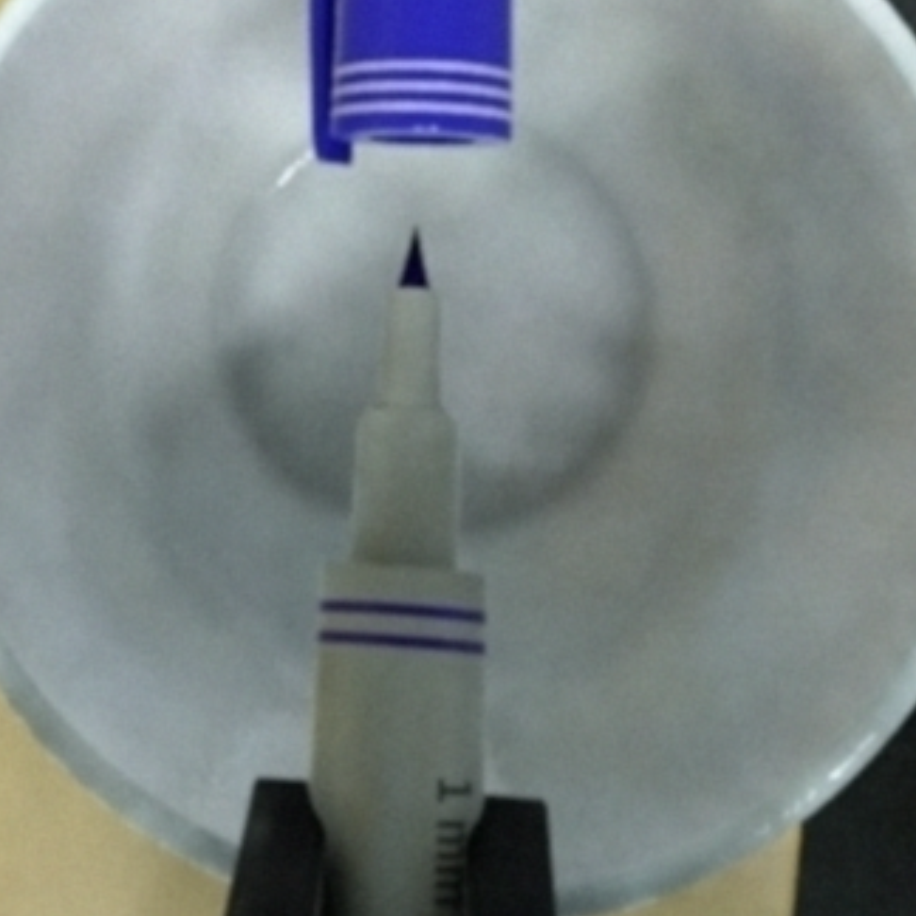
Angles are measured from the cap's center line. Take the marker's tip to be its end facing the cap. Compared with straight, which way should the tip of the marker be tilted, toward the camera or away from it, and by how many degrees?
Toward the camera, 16°
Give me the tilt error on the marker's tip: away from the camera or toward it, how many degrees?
Away from the camera, 16°
